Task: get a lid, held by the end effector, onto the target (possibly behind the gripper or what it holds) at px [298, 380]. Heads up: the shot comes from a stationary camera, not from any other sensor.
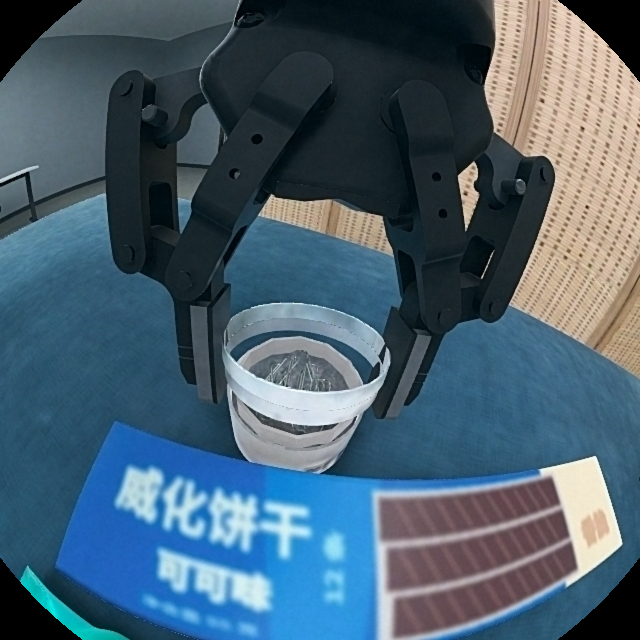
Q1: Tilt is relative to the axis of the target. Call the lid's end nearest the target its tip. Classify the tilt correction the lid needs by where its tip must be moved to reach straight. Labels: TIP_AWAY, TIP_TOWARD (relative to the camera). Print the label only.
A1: TIP_AWAY

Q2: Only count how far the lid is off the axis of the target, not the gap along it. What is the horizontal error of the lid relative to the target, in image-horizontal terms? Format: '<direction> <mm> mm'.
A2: right 0.8 mm
